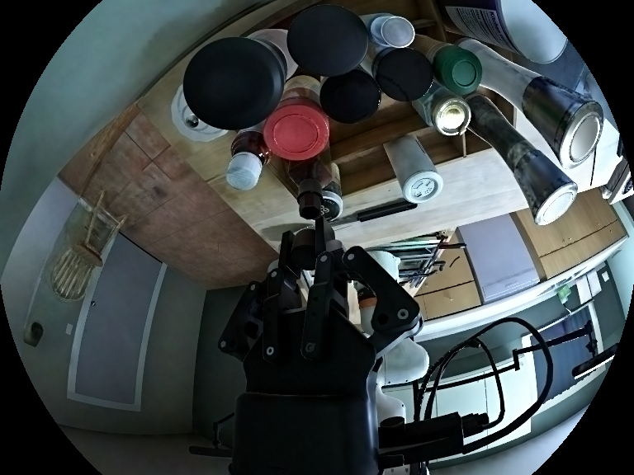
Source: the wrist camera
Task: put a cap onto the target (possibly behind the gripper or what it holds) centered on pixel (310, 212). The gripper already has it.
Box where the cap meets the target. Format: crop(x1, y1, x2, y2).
crop(230, 160, 360, 290)
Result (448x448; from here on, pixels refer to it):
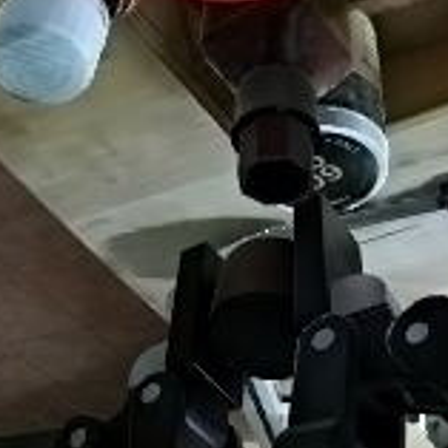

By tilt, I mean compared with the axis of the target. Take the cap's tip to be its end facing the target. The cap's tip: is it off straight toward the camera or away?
Away, by 16.2°.

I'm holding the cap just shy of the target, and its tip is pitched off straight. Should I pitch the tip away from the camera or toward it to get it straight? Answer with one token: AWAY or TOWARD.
TOWARD

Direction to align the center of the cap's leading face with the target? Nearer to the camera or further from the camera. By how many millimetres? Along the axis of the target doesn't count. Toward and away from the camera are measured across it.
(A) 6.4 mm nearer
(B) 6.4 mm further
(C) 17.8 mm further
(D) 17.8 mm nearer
B

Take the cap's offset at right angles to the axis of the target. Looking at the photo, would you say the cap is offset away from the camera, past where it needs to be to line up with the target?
No

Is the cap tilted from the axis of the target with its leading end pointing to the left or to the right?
Right

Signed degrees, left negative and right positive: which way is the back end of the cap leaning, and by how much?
-4.9°
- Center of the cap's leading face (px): (275,280)
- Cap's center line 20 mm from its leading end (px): (267,339)
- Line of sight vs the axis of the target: 48.9°
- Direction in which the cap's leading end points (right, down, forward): [0.07, -0.63, 0.78]
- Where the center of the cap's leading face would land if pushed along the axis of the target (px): (276,165)
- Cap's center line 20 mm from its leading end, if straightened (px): (274,355)
